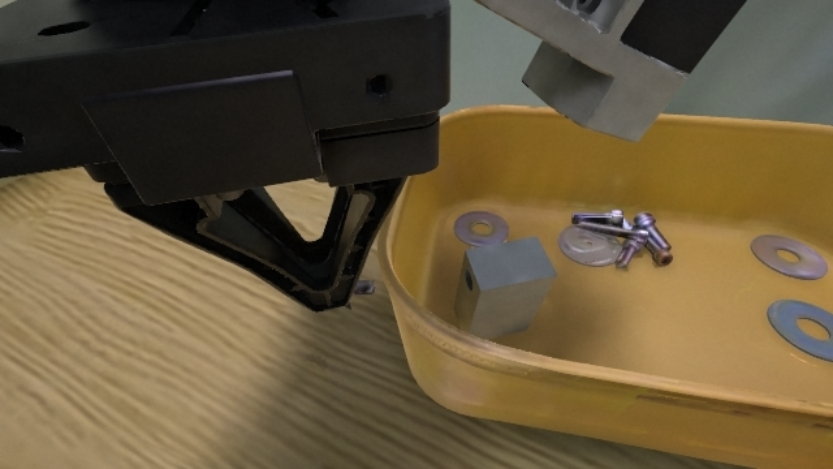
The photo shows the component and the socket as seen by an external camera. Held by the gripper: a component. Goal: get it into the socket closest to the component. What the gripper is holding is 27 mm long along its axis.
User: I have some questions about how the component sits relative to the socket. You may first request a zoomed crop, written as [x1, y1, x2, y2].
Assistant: [340, 180, 510, 350]
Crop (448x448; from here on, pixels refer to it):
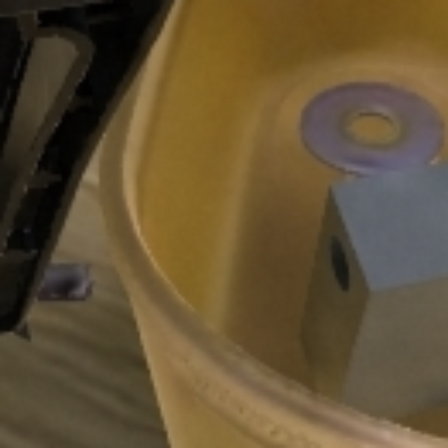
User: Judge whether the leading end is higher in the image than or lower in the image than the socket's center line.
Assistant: Higher
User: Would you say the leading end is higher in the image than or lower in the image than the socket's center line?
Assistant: Higher
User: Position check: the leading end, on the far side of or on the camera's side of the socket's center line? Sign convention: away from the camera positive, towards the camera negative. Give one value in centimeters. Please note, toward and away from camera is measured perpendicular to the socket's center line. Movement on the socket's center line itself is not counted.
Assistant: 0.1
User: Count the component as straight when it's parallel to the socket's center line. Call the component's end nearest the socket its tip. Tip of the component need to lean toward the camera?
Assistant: Yes
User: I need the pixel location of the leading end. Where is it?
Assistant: [92, 281]
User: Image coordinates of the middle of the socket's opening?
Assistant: [339, 263]
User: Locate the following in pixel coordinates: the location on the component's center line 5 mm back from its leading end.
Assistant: [58, 283]
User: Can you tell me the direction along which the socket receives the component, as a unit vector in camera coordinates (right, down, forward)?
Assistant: [0.97, -0.17, 0.16]
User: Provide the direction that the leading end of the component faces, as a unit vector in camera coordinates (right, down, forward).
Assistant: [0.95, -0.01, 0.30]
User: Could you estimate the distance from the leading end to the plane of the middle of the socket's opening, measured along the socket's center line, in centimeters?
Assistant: 3.6 cm
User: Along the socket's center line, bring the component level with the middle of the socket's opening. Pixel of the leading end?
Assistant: [331, 235]
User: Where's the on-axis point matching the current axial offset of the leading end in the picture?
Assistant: [98, 311]
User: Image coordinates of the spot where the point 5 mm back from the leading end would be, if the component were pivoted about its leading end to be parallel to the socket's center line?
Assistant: [58, 288]
